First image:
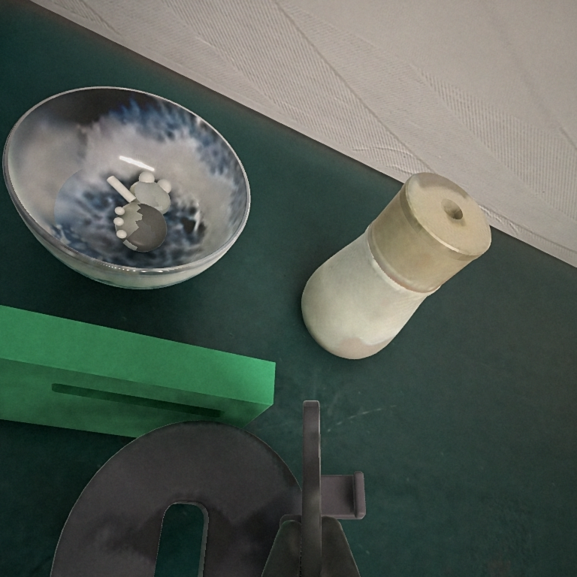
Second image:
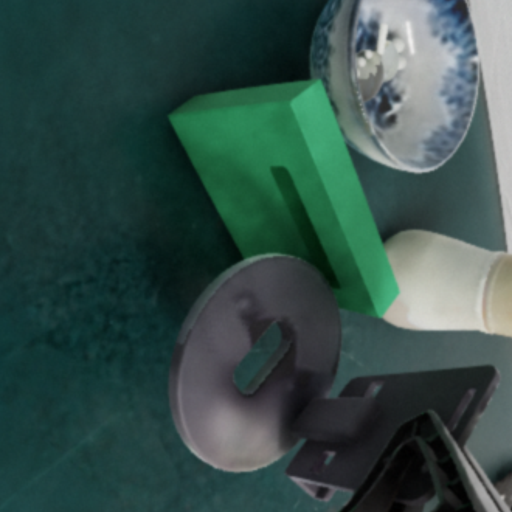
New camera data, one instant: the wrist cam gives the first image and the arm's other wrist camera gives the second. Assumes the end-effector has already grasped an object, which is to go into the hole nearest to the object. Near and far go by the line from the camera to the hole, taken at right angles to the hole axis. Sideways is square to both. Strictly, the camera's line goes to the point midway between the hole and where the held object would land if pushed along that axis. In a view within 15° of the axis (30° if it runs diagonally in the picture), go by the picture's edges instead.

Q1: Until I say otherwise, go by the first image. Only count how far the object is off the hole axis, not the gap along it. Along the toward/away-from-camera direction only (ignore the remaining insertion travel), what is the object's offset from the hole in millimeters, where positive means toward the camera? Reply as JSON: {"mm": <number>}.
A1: {"mm": -2.7}

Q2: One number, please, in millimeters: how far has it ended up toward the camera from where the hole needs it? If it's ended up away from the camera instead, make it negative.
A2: -2.7 mm

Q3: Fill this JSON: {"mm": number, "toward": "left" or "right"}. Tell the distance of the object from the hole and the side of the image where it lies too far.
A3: {"mm": 27.6, "toward": "right"}

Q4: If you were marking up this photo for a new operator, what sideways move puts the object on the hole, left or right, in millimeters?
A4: Left, 27.6 mm

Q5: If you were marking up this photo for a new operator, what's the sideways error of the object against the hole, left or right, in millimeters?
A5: Right, 27.6 mm
